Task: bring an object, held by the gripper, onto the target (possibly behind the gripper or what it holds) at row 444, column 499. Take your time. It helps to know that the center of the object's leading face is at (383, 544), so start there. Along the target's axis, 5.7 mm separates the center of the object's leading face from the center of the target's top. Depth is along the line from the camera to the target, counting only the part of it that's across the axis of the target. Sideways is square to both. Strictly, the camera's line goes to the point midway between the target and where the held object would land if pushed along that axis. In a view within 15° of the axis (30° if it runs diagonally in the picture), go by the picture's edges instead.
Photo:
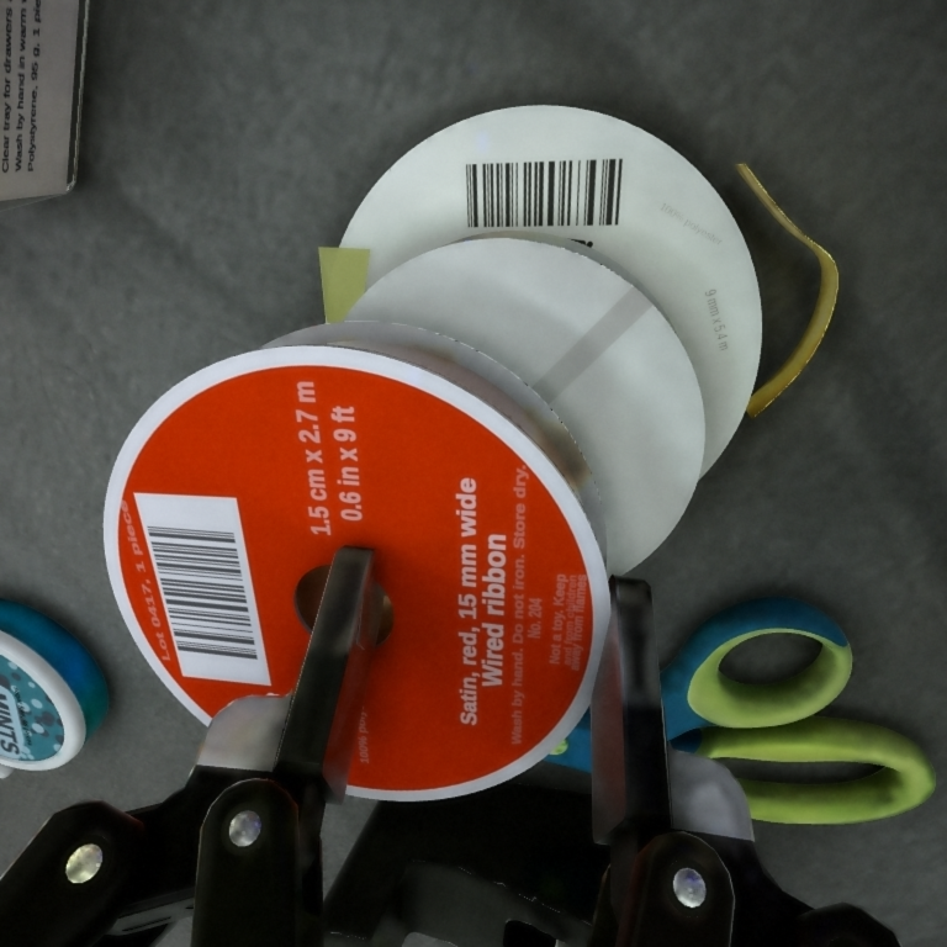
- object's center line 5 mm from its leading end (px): (376, 555)
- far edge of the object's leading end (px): (313, 687)
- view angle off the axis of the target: 24°
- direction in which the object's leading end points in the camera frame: [0.18, -0.39, 0.91]
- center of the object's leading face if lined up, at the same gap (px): (495, 455)
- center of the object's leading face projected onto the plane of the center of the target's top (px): (391, 531)
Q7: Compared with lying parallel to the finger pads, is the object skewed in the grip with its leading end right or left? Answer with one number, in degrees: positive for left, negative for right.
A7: -6
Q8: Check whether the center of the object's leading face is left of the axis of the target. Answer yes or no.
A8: yes
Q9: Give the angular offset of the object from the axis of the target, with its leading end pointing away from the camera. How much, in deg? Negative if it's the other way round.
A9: 3
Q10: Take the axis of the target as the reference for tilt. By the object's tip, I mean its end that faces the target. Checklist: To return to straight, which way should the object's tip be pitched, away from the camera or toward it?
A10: The tip should be pitched 3° toward the camera.
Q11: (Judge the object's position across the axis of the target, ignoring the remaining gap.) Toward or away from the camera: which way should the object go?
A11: Toward the camera
